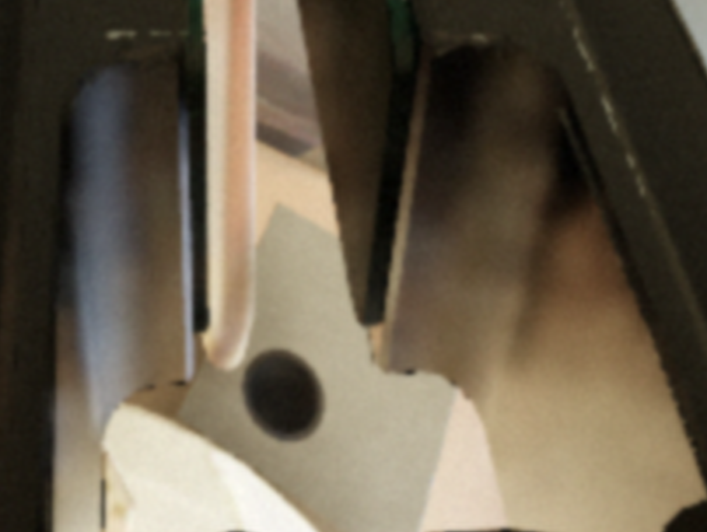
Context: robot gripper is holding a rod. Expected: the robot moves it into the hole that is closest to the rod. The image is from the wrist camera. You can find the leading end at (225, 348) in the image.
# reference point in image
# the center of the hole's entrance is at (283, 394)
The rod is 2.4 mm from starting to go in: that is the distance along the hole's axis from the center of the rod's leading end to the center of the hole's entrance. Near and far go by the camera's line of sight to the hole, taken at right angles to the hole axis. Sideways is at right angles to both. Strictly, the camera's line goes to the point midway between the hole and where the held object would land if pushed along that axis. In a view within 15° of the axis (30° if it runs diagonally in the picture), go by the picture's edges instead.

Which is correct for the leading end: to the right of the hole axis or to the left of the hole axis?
left
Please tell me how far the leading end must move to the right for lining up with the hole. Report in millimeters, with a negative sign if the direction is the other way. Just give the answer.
8
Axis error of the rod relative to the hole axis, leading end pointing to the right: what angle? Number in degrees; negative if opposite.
11
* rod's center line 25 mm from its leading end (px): (224, 214)
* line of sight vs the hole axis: 31°
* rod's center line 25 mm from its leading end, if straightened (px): (267, 220)
